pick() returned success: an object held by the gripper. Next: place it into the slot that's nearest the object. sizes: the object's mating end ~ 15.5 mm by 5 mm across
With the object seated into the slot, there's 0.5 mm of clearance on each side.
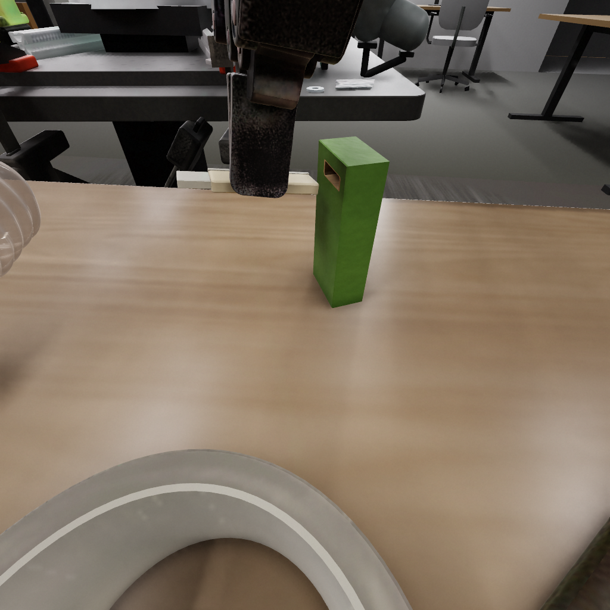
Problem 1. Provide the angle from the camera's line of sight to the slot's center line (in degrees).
68°
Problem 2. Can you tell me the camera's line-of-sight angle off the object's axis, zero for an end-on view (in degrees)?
69°
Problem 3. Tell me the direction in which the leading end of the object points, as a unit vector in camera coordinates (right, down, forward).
[0.94, -0.10, 0.33]
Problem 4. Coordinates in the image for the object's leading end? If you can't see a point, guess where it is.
(313, 183)
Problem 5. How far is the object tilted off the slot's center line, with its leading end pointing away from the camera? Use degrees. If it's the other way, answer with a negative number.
3
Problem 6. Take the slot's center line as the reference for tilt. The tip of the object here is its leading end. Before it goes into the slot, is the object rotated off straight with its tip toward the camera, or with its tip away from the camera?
It's rotated with its tip away from the camera.
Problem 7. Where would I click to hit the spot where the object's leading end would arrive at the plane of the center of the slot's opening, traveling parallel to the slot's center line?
(327, 181)
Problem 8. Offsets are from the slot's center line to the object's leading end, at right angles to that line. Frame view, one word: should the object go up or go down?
up
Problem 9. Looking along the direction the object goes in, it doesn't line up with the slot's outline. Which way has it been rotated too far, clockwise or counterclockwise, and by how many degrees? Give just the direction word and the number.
counterclockwise 6
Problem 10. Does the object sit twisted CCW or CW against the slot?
It sits twisted 6° CCW.
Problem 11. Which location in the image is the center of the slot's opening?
(331, 175)
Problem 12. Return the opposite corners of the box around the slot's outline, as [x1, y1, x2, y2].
[324, 161, 339, 189]
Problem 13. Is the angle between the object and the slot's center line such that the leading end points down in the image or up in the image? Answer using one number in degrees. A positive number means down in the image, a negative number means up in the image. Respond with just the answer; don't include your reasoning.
8
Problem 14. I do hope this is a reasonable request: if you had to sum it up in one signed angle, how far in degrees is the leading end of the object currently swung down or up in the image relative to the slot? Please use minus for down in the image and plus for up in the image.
-8°
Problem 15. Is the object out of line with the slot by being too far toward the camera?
No
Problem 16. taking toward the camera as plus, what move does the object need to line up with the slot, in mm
+5.5 mm
